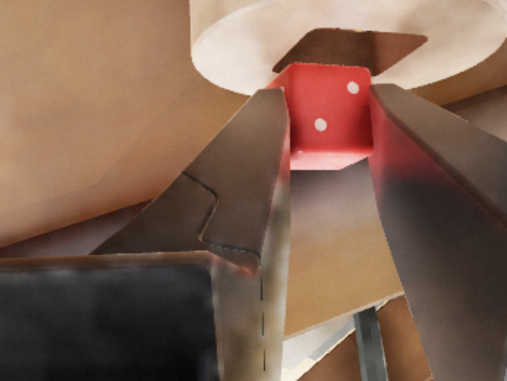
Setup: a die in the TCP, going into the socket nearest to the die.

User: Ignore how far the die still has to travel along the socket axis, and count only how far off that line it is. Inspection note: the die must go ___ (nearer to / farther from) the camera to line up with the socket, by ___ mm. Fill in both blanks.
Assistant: Nearer to, 6.3 mm
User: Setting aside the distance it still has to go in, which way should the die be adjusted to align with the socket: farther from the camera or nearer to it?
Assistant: Nearer
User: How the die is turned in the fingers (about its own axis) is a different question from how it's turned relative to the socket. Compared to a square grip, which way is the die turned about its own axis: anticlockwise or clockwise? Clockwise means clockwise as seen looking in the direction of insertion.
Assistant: clockwise
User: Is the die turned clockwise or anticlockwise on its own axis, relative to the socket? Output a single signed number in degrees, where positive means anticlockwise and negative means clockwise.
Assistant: -2
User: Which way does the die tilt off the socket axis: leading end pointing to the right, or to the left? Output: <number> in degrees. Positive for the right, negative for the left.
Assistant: 0
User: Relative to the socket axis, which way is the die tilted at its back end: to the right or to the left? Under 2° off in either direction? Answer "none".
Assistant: none
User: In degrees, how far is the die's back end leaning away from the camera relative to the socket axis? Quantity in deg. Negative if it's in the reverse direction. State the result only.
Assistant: 0
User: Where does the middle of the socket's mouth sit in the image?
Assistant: (346, 55)
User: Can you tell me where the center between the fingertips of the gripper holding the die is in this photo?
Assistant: (316, 118)
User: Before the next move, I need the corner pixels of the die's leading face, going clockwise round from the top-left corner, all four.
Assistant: (258, 87), (290, 58), (373, 64), (334, 91)
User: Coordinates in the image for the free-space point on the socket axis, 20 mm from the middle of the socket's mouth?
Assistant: (360, 186)
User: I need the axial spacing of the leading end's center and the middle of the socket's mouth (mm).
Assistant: 0.7 mm
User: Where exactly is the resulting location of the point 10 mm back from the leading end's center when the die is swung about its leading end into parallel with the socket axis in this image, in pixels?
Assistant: (319, 136)
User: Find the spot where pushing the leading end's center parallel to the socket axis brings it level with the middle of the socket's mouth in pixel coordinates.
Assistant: (313, 72)
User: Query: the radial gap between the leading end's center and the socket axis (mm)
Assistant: 8.3 mm
